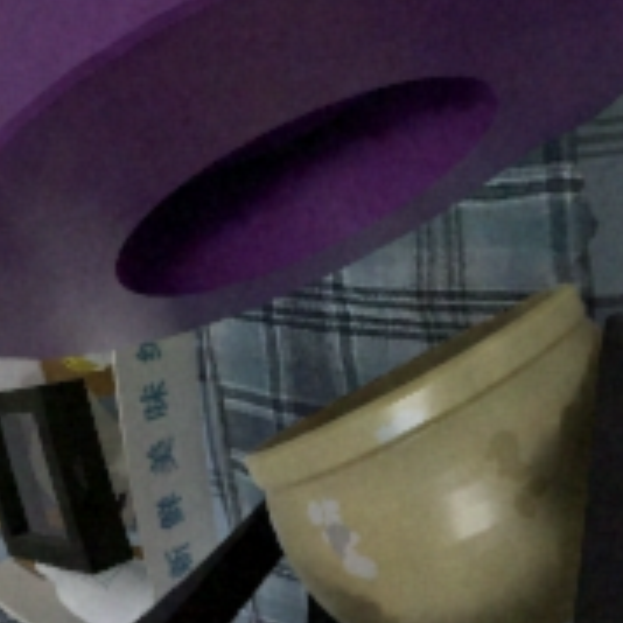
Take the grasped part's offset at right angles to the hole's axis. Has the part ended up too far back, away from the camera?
Yes
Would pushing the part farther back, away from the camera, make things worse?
Yes
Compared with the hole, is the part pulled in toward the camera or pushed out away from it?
Pushed out
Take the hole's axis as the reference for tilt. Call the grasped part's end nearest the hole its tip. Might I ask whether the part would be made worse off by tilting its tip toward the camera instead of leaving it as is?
Yes
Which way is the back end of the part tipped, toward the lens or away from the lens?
Away from the lens
